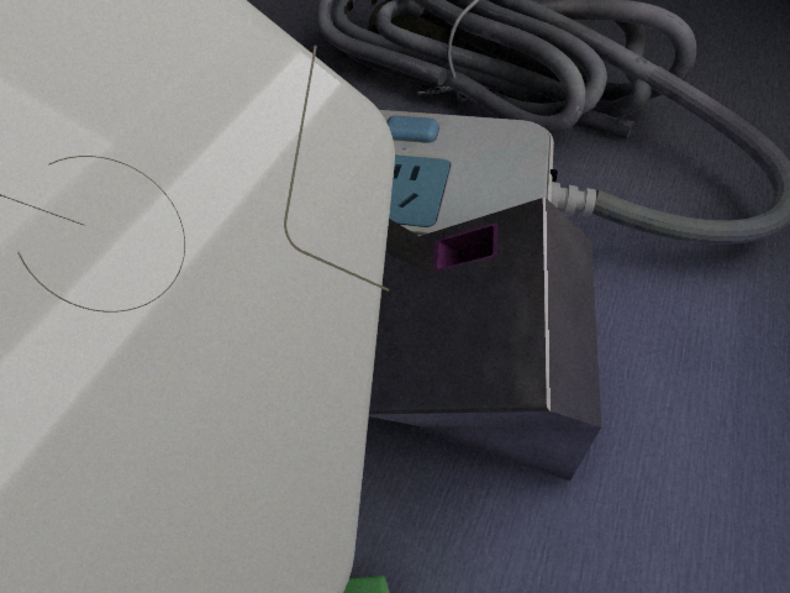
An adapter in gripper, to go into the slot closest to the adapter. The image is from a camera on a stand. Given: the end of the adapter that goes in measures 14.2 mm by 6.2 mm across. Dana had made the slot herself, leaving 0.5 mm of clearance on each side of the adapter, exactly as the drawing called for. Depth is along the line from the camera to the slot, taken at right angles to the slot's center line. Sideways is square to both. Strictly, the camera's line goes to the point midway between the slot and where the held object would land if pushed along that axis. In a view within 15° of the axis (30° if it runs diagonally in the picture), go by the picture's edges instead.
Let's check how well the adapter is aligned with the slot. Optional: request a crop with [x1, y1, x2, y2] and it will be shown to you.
[30, 20, 500, 490]
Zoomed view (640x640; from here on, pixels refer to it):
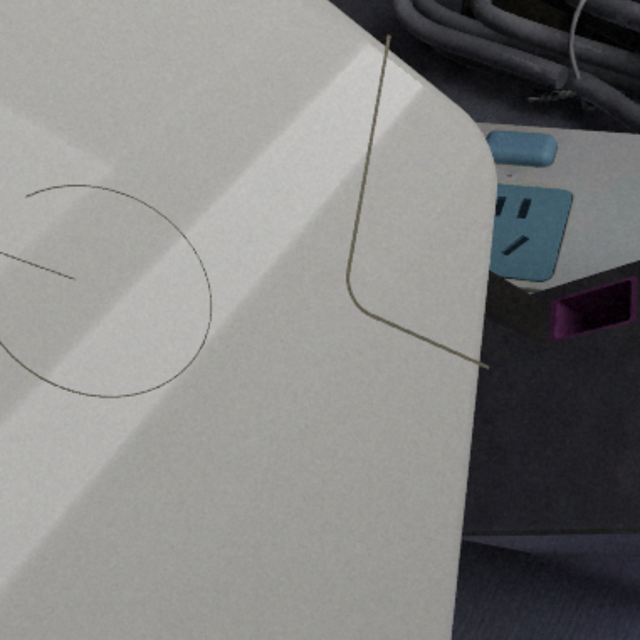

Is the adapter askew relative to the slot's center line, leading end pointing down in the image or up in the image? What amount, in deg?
Up, 0.1 degrees

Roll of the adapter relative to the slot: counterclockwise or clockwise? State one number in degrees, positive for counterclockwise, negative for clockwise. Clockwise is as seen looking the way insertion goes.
-1.2

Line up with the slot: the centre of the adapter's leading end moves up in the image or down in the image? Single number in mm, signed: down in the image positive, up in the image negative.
-9.6

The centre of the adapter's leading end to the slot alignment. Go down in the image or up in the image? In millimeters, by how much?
Up, 9.6 mm

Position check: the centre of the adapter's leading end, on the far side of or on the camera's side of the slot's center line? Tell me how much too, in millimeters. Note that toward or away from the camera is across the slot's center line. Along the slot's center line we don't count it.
Camera's side, 6.4 mm

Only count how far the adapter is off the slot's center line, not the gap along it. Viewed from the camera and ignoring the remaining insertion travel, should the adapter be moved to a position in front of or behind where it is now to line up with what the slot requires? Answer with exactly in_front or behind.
behind

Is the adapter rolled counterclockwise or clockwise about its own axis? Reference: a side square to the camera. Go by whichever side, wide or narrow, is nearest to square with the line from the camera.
Counterclockwise
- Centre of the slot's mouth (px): (591, 310)
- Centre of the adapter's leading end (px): (506, 332)
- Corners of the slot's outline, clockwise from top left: (556, 301), (631, 279), (630, 319), (554, 338)
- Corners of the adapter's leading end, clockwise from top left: (472, 322), (547, 302), (544, 344), (468, 360)
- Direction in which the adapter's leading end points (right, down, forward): [0.66, 0.29, 0.70]
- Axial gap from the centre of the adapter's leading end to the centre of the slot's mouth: 20.1 mm
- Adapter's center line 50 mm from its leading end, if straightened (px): (151, 148)
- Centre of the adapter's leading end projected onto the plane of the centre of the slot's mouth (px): (587, 374)
